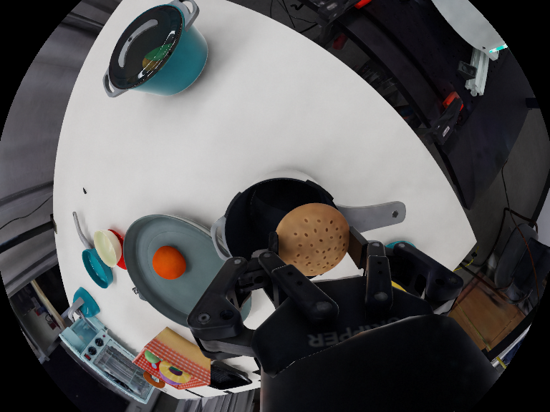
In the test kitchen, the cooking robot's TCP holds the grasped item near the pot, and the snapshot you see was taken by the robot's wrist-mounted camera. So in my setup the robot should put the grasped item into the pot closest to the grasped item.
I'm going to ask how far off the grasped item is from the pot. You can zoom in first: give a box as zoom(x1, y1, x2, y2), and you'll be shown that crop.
zoom(160, 120, 440, 400)
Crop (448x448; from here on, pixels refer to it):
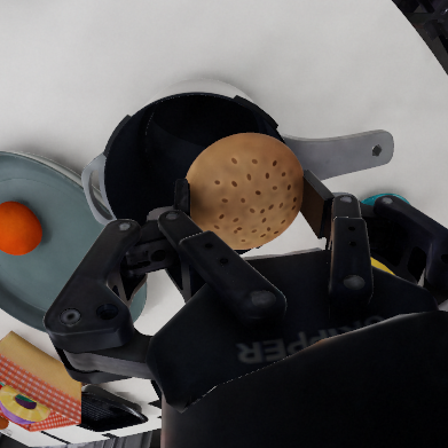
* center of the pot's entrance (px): (197, 189)
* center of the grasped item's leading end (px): (243, 191)
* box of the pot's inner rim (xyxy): [107, 94, 290, 260]
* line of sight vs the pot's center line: 28 degrees
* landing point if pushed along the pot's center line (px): (242, 183)

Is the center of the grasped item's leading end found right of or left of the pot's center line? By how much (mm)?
right, 26.1 mm

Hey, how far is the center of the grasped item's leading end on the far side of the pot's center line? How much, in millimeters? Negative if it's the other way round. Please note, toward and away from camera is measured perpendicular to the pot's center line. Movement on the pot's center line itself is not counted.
-2.5

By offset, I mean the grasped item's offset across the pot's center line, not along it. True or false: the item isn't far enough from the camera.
True
